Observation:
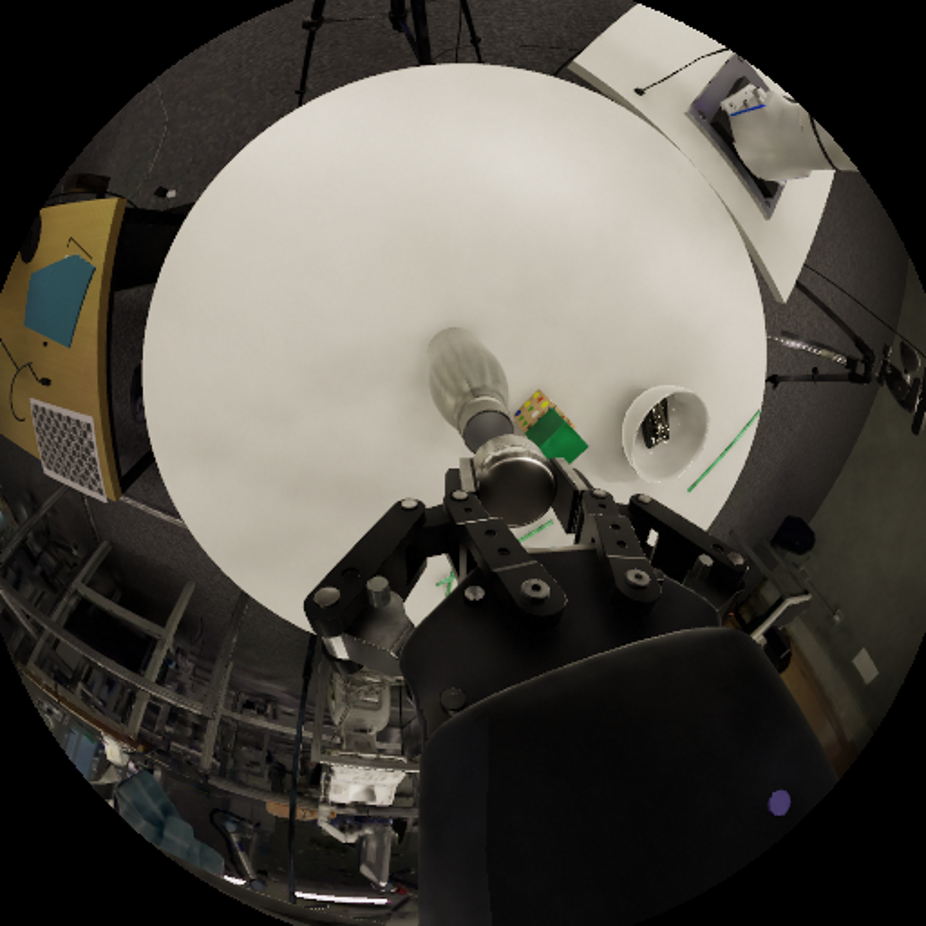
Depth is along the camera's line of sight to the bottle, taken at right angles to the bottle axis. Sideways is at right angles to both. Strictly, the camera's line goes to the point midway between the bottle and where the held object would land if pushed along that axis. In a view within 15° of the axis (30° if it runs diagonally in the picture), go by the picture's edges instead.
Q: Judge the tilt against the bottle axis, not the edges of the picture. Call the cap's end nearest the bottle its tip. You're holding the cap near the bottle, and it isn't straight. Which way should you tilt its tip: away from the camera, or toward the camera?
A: toward
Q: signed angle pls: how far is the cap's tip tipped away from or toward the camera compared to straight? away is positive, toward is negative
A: +9.0°
